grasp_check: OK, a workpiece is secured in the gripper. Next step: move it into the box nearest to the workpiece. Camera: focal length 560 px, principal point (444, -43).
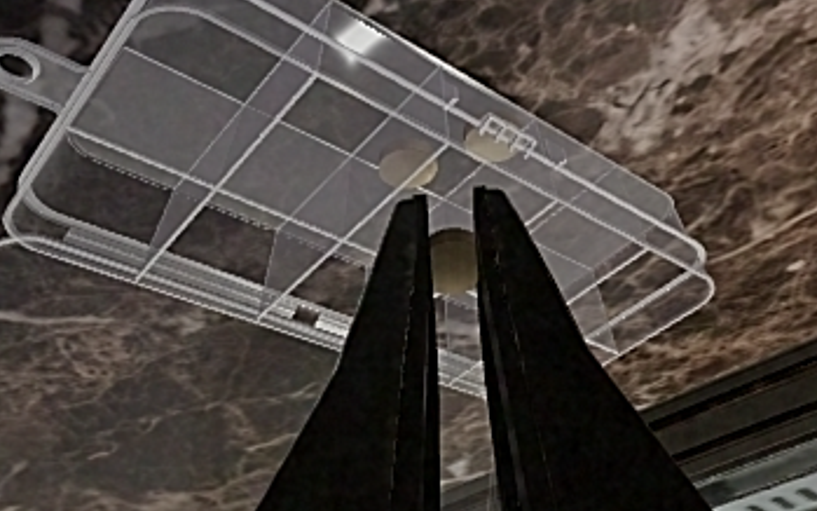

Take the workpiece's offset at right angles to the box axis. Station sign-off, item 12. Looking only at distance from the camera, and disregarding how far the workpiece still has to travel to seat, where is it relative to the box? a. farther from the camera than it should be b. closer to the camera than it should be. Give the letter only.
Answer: a
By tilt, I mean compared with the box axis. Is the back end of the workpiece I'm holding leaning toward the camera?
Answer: Yes.
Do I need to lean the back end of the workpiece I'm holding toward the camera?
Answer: No.
